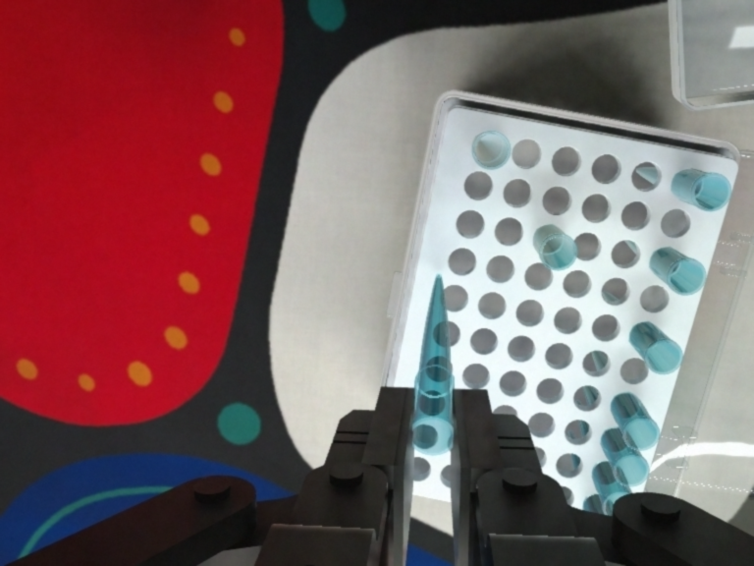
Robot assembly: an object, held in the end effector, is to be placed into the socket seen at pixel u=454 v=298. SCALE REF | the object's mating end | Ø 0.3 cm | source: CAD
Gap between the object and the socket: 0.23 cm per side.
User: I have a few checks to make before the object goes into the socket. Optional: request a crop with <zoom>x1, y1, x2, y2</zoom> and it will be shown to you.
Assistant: <zoom>360, 190, 500, 330</zoom>
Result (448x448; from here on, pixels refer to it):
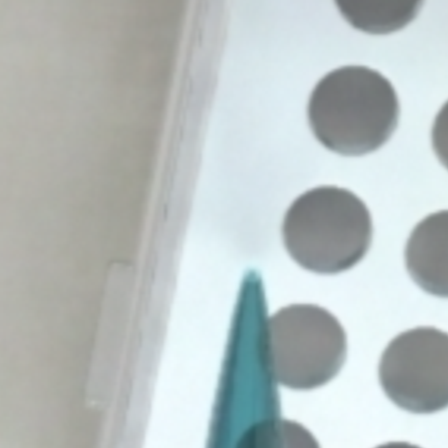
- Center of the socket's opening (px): x=302, y=346
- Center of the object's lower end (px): x=252, y=274
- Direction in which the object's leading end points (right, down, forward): [0.09, -0.44, 0.90]
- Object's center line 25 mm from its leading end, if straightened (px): x=253, y=348
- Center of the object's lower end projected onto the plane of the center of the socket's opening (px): x=252, y=267
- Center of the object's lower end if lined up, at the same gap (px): x=303, y=353
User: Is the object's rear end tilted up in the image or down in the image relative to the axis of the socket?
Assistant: Down
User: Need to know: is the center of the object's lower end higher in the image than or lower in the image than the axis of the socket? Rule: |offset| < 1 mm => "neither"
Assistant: Higher
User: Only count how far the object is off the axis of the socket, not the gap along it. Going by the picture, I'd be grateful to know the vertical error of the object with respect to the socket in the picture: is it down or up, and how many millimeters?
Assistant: Up, 6.9 mm
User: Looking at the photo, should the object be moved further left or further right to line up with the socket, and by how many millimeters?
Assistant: Further right, 4.4 mm
